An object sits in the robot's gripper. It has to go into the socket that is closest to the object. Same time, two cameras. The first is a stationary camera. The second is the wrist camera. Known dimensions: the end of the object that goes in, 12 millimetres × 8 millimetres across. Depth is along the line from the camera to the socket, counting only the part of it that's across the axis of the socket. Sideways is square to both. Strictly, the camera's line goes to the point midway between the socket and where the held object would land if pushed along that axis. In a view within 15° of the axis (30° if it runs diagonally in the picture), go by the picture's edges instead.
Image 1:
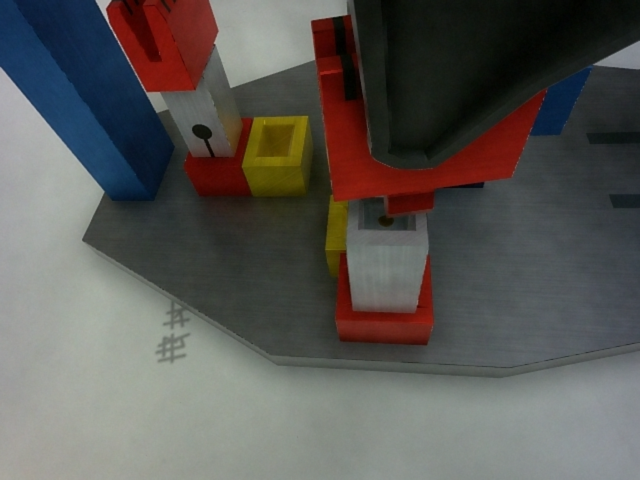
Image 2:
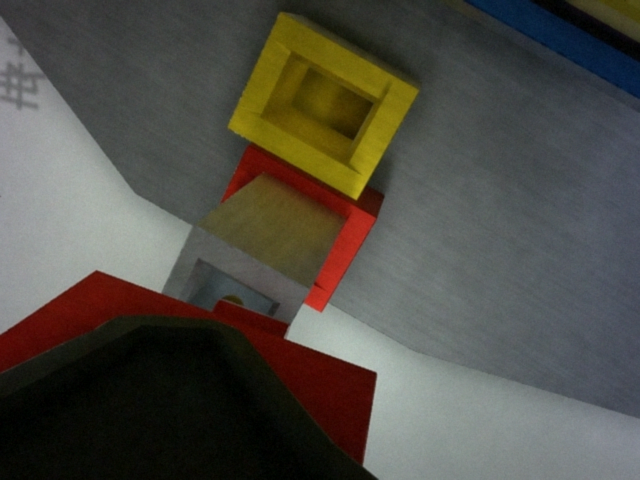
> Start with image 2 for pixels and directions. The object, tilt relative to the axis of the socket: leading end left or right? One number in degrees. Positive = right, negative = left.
0

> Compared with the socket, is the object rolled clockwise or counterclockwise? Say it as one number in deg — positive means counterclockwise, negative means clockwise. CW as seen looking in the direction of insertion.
11

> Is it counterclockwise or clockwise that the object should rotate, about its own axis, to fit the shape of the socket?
clockwise

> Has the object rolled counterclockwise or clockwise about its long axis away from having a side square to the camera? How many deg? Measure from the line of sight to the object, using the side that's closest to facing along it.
14 deg counterclockwise
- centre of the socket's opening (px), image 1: (386, 213)
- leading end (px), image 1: (406, 209)
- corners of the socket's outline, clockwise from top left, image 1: (361, 198), (412, 198), (413, 229), (360, 228)
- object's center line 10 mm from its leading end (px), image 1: (409, 185)
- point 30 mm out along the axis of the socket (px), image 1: (389, 130)
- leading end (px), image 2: (254, 321)
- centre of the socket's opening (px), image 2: (225, 307)
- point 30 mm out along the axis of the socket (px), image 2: (146, 406)
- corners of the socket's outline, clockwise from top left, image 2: (200, 261), (276, 304), (249, 352), (176, 310)
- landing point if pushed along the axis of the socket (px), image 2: (255, 320)
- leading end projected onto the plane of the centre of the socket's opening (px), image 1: (406, 211)

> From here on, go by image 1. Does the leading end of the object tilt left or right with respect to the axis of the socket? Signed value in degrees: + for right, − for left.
0
